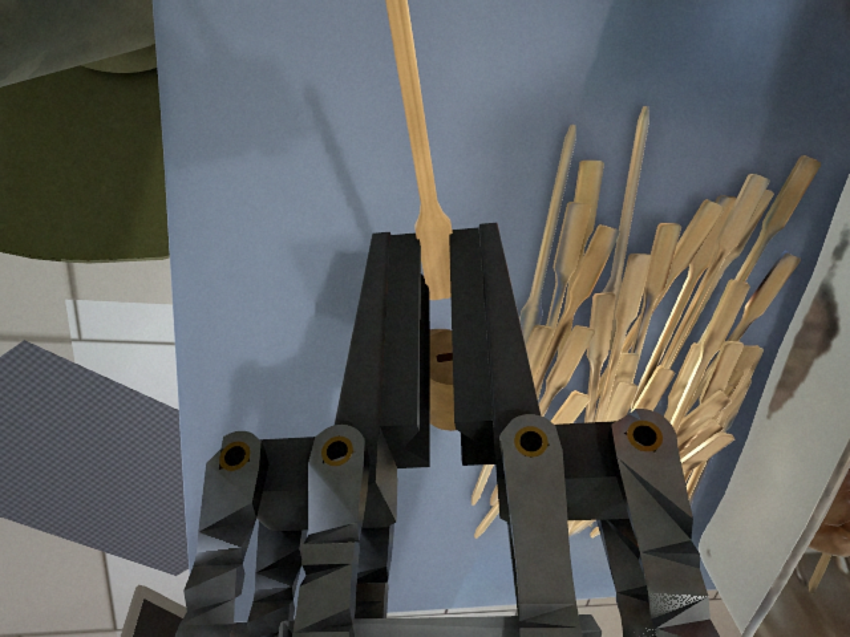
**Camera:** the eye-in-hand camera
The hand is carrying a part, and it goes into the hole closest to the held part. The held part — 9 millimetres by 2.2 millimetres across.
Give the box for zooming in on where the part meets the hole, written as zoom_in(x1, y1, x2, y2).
zoom_in(310, 170, 550, 410)
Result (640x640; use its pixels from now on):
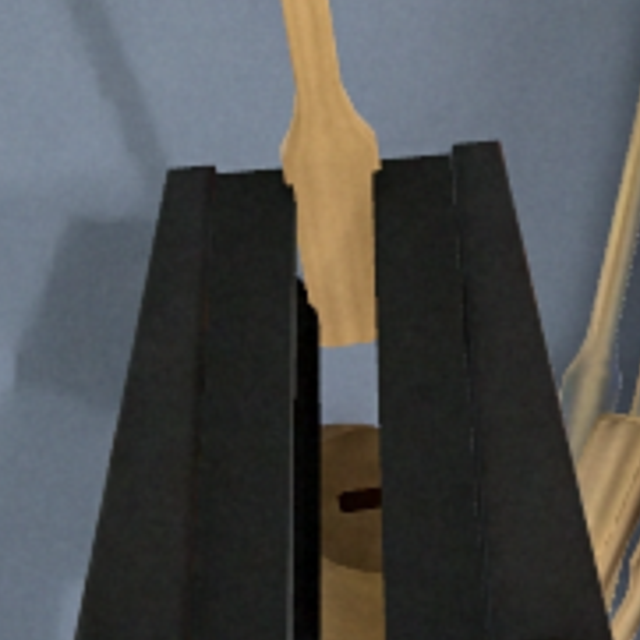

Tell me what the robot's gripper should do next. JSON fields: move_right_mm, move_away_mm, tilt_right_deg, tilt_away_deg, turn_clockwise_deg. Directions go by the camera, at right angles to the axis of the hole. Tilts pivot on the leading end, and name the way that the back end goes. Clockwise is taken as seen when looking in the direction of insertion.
{"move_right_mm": 2.4, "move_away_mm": 0.3, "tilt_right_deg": 6, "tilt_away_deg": 4, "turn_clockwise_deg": -4}

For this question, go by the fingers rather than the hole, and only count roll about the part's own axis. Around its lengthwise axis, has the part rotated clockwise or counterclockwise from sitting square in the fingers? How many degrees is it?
counterclockwise, 6°

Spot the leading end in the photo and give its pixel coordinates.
[358, 335]

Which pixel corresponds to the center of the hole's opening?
[378, 497]

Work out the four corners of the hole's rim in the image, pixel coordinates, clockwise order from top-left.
[336, 493], [416, 480], [422, 501], [341, 514]

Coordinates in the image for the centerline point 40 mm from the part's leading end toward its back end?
[312, 48]

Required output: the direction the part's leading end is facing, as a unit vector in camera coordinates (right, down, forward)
[0.13, 0.59, 0.80]

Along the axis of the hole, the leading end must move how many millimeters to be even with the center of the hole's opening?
29.3 mm

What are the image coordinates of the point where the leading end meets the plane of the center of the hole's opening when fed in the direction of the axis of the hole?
[358, 498]
